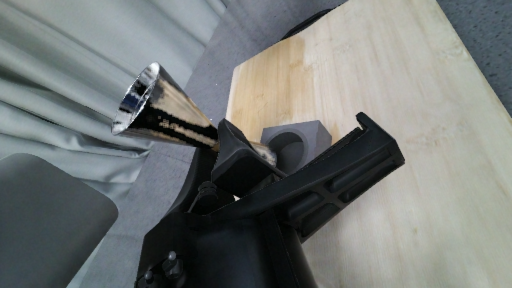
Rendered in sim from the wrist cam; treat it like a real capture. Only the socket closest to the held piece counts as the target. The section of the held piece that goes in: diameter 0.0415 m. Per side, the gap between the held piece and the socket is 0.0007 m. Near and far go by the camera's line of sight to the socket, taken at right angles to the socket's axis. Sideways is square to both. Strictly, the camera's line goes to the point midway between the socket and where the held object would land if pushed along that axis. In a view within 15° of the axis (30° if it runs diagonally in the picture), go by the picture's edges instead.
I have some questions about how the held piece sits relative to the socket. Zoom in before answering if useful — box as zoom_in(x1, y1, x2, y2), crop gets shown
zoom_in(140, 0, 410, 270)
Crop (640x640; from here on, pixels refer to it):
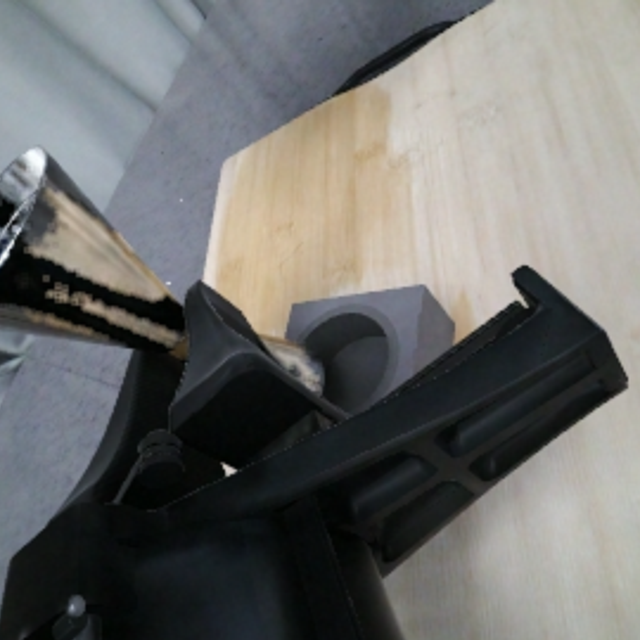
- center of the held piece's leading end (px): [279, 389]
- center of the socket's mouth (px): [337, 362]
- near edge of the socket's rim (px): [378, 387]
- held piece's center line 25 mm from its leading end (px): [237, 366]
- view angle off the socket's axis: 40 degrees
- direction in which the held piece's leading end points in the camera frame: [0.61, 0.39, 0.69]
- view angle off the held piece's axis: 43 degrees
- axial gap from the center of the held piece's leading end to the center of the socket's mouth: 6.8 mm
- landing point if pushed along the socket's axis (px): [289, 395]

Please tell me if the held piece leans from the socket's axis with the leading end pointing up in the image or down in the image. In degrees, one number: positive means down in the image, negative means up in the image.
-2

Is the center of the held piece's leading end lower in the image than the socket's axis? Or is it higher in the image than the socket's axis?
lower

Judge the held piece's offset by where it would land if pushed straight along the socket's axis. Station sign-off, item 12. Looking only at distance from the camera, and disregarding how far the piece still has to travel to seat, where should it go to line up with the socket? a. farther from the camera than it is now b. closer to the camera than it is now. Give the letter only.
b

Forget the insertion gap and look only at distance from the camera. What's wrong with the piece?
Too far from the camera.
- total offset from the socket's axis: 23.8 mm
